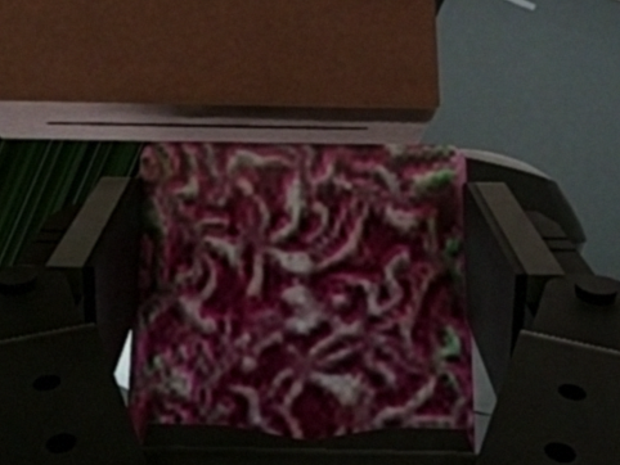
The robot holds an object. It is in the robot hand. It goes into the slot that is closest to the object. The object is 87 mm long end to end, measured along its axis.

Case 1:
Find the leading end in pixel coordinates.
(302, 142)

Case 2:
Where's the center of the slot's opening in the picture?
(206, 125)

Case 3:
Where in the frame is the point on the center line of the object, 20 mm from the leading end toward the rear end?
(301, 260)

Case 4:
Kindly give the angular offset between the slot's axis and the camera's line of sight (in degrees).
75

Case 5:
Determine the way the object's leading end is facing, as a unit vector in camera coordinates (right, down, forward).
[0.02, -0.97, 0.24]

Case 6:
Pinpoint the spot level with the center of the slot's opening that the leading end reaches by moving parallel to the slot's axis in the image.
(303, 124)

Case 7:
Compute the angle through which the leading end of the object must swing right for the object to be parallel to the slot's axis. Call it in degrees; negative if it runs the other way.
1

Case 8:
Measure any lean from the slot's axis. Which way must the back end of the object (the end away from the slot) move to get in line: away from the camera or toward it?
Toward it

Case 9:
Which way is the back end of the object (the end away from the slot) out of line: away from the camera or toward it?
Away from the camera

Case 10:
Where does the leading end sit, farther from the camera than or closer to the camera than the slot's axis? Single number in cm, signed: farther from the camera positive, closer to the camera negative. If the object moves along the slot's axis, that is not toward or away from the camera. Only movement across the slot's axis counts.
-0.3

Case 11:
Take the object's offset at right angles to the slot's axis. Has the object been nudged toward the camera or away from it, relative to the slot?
Toward it
